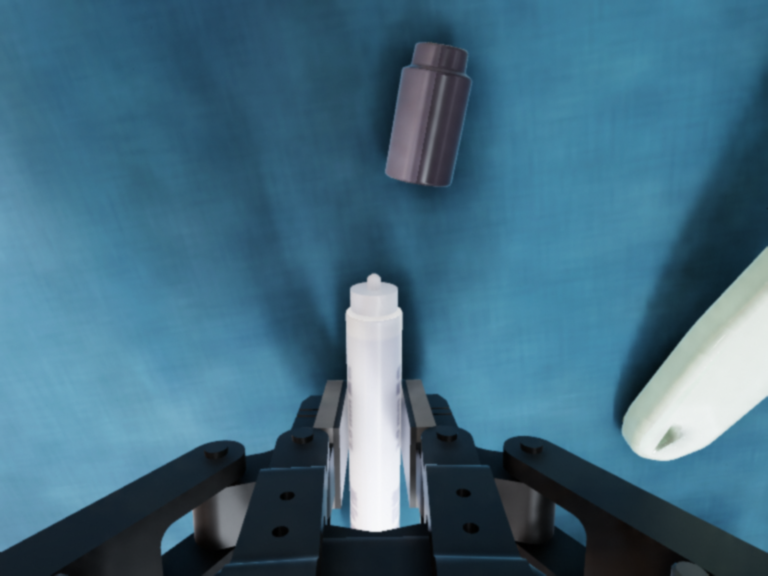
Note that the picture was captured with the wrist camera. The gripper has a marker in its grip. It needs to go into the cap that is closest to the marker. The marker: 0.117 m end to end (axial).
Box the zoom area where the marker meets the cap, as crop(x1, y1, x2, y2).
crop(220, 70, 620, 470)
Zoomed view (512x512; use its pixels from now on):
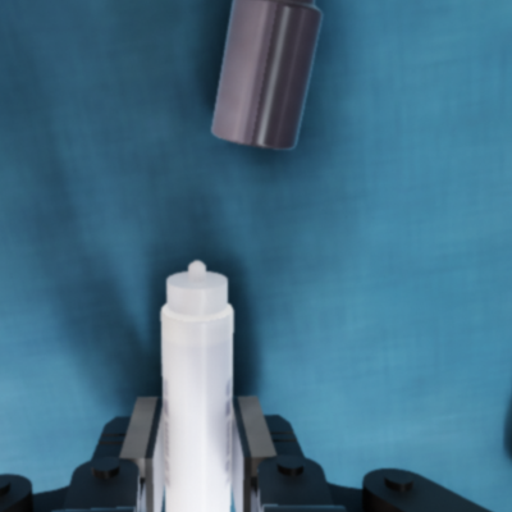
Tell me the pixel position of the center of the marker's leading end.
(197, 260)
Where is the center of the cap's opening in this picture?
(253, 140)
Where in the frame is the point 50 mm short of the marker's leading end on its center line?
(197, 452)
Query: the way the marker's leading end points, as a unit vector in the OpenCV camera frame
[0.00, -0.95, -0.30]
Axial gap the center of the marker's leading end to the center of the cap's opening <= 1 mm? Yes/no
No
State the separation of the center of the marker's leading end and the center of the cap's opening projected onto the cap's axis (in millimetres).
28.6 mm
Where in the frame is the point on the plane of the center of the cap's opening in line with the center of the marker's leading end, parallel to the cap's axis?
(218, 133)
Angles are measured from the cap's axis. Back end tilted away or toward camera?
toward
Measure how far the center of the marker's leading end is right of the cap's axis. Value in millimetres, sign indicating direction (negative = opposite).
-7.5
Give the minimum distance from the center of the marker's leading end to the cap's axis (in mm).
7.5 mm
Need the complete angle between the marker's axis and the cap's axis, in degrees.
10°
